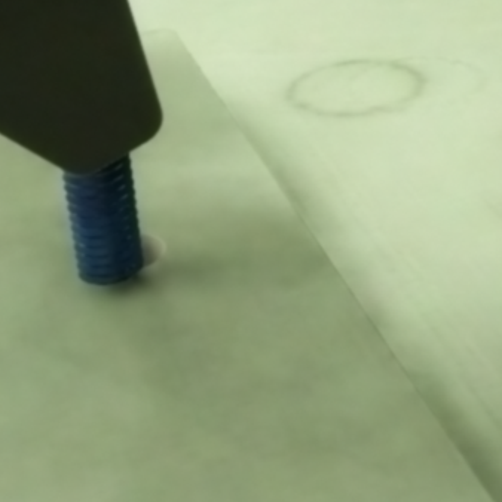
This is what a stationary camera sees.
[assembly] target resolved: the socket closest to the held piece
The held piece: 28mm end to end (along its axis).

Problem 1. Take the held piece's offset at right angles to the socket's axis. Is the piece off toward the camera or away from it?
toward

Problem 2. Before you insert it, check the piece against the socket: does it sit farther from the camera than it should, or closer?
Closer

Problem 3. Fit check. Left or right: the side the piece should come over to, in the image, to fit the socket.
Right

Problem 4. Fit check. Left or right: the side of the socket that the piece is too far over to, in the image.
Left

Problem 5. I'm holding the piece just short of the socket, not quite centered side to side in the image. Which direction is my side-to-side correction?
Rightward.
